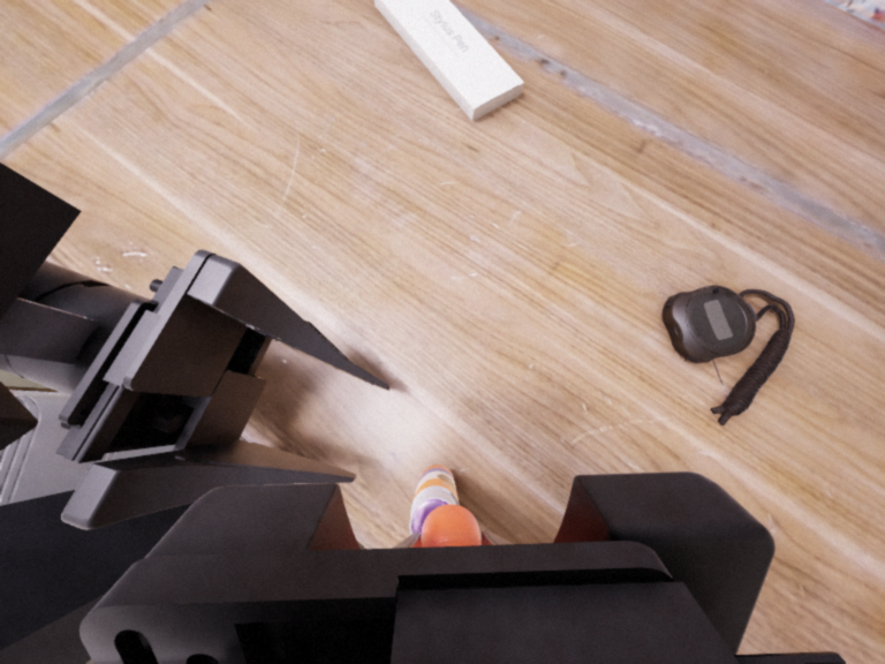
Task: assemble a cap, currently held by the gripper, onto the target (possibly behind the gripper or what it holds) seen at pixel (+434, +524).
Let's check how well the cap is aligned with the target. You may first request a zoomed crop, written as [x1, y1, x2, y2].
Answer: [360, 450, 510, 600]
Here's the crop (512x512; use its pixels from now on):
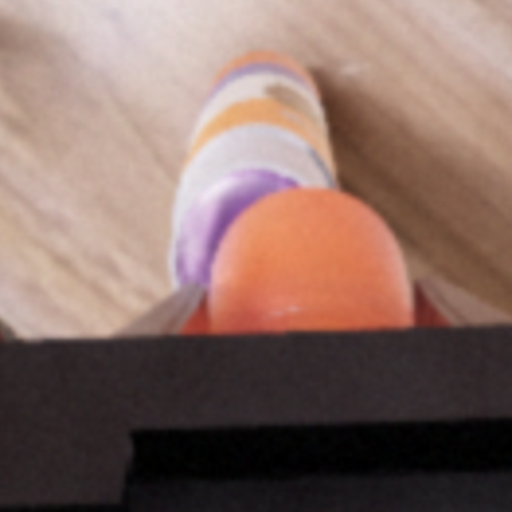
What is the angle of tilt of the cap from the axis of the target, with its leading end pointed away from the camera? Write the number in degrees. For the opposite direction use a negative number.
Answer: -13
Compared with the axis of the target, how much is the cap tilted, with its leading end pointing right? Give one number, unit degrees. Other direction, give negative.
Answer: 0
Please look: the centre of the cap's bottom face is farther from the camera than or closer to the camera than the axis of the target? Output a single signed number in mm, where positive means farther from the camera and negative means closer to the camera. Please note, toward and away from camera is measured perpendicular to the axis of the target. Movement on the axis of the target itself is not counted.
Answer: 2
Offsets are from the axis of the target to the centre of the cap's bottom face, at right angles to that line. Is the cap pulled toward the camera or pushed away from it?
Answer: pushed
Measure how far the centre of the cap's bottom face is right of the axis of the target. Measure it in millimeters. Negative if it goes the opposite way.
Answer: 7
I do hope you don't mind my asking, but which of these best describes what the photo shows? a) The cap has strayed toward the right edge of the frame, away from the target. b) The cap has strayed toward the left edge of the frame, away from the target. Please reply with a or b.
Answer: a
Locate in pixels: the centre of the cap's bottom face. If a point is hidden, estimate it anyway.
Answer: [308, 285]
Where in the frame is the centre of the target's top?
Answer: [255, 257]
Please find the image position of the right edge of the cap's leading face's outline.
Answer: [406, 283]
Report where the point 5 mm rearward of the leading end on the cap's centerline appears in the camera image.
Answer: [309, 307]
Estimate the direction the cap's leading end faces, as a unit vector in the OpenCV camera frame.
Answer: [0.00, 0.01, 1.00]
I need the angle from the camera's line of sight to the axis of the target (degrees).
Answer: 17
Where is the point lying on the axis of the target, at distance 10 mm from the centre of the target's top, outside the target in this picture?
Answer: [254, 282]
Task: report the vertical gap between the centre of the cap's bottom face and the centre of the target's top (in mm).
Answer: 5
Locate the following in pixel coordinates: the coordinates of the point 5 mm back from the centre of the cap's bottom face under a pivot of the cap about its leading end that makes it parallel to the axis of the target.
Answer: [309, 298]
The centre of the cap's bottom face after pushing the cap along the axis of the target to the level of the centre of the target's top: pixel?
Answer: [307, 273]
